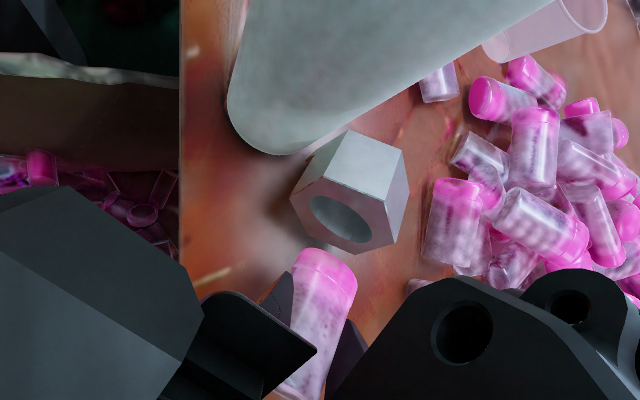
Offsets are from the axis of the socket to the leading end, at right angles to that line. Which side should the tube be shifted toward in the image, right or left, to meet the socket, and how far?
Left, 5 mm
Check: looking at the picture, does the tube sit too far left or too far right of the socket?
Too far right
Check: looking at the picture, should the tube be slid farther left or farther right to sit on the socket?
Farther left
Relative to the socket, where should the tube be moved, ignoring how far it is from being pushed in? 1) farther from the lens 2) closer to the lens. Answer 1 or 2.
2
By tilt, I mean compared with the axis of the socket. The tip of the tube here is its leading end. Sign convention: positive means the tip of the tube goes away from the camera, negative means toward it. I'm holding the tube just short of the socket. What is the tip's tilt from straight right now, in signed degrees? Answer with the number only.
4
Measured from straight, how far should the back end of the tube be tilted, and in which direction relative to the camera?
4°, away from the camera
